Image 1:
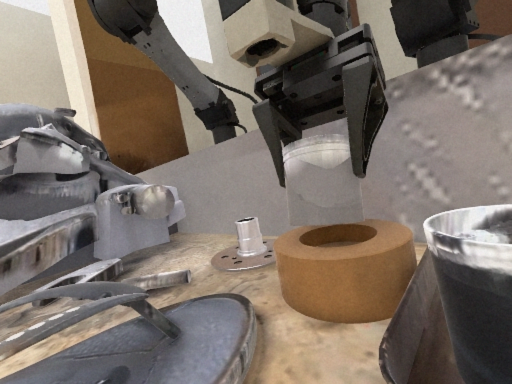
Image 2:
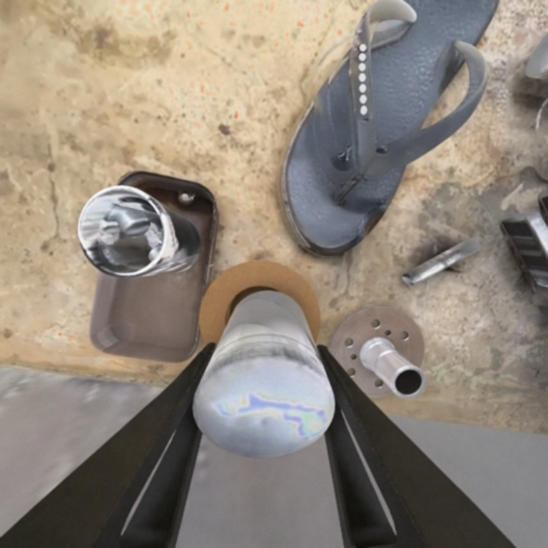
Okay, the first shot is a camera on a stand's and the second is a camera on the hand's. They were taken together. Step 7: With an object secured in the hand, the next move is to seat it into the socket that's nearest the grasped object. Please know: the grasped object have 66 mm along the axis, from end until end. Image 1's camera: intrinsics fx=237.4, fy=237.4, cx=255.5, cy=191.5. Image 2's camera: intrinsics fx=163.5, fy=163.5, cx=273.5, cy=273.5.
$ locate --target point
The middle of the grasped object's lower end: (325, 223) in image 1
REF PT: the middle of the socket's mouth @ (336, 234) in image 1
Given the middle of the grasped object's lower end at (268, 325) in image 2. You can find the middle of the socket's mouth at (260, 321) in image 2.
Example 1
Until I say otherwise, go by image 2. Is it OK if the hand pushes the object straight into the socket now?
No. Swing the object's rear end 11° nearer to the camera, pivoting on its leading end. Move the object 7 mm to the left and 1 mm further from the camera. Then slide it straight in.
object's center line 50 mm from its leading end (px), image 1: (319, 161)
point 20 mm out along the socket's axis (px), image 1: (332, 209)
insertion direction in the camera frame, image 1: [0.18, 0.98, 0.06]
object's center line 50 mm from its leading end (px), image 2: (267, 388)
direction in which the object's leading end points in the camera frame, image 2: [-0.02, -0.30, 0.95]
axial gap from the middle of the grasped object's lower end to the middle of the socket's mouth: 10 mm
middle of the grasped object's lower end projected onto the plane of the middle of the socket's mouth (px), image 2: (268, 321)
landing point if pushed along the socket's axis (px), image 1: (327, 234)
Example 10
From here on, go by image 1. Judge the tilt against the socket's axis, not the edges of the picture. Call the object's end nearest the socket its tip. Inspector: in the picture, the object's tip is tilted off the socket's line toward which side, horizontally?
Left
